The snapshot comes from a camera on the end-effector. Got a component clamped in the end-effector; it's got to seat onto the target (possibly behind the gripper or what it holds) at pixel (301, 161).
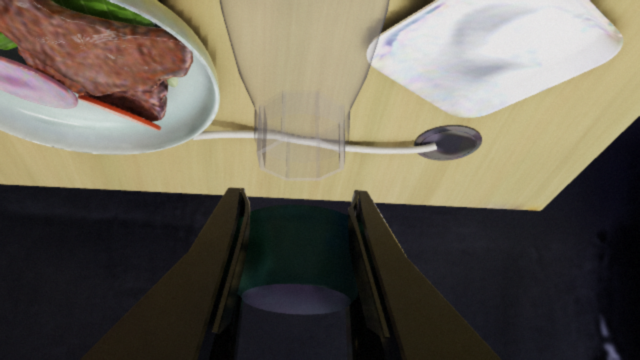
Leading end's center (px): [300, 230]
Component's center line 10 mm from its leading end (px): [297, 266]
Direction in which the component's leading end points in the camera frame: [0.04, -0.89, 0.45]
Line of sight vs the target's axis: 61.4 deg
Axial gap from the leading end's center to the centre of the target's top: 19 mm
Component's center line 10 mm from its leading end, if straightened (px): [299, 266]
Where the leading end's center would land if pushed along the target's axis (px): [301, 166]
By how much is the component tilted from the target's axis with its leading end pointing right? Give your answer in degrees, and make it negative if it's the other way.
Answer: +2.0
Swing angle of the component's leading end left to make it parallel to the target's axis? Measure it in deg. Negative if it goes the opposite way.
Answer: +2.0
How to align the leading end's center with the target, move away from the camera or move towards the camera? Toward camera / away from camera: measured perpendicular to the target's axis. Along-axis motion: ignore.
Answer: Towards
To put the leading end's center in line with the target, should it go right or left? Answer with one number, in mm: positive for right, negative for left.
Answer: 0
